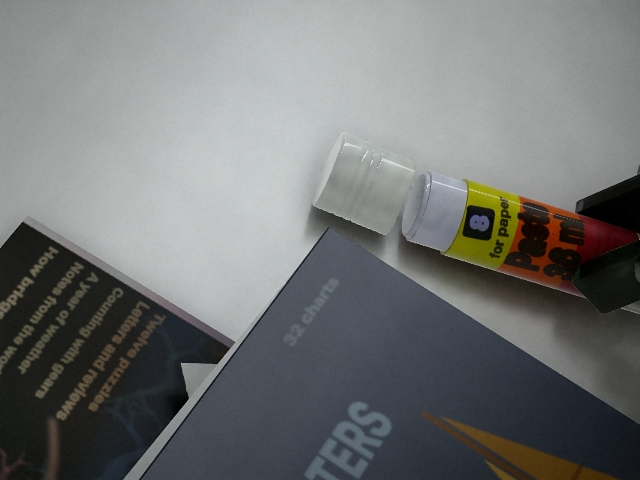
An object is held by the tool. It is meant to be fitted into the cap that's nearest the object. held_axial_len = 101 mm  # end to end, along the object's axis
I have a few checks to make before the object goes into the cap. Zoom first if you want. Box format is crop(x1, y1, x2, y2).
crop(340, 110, 620, 390)
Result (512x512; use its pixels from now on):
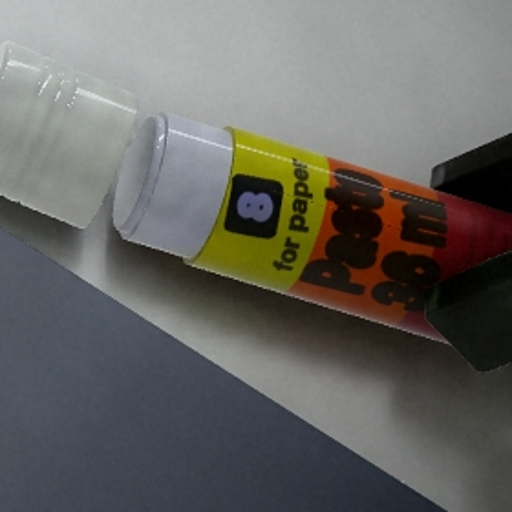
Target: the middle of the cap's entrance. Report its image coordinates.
(109, 162)
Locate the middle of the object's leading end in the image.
(133, 172)
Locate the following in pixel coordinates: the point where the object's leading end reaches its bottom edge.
(115, 230)
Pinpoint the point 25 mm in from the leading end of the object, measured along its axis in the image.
(249, 207)
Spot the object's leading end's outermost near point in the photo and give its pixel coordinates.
(146, 177)
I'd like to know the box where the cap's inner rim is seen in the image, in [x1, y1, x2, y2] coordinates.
[82, 101, 137, 223]
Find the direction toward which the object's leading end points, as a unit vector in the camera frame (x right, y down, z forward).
[-0.94, -0.28, -0.19]
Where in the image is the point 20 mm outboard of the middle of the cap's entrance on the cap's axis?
(200, 200)
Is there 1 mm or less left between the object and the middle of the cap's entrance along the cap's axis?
no
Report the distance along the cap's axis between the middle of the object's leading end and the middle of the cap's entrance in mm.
5.3 mm
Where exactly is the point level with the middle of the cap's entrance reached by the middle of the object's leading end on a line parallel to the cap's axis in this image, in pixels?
(109, 161)
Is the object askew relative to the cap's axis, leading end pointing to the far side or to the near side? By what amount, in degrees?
near side, 4 degrees
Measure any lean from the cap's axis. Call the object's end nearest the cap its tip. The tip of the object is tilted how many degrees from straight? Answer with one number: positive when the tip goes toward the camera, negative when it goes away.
+4°
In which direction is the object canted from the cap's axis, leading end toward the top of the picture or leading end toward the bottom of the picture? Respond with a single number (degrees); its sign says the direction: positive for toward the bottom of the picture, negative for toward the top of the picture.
+5
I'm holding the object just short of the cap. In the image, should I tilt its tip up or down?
Up
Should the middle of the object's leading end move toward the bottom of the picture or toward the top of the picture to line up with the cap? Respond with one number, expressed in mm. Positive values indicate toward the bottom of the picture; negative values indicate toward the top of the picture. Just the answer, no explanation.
+0.1
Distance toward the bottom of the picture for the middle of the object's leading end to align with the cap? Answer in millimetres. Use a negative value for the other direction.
+0.1
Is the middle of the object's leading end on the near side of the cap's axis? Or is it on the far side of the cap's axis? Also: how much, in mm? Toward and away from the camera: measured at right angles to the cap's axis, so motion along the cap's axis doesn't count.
Hard to tell from this view: probably between 8.0 mm to the near side and 3.0 mm to the far side. A closer look or another angle would help.
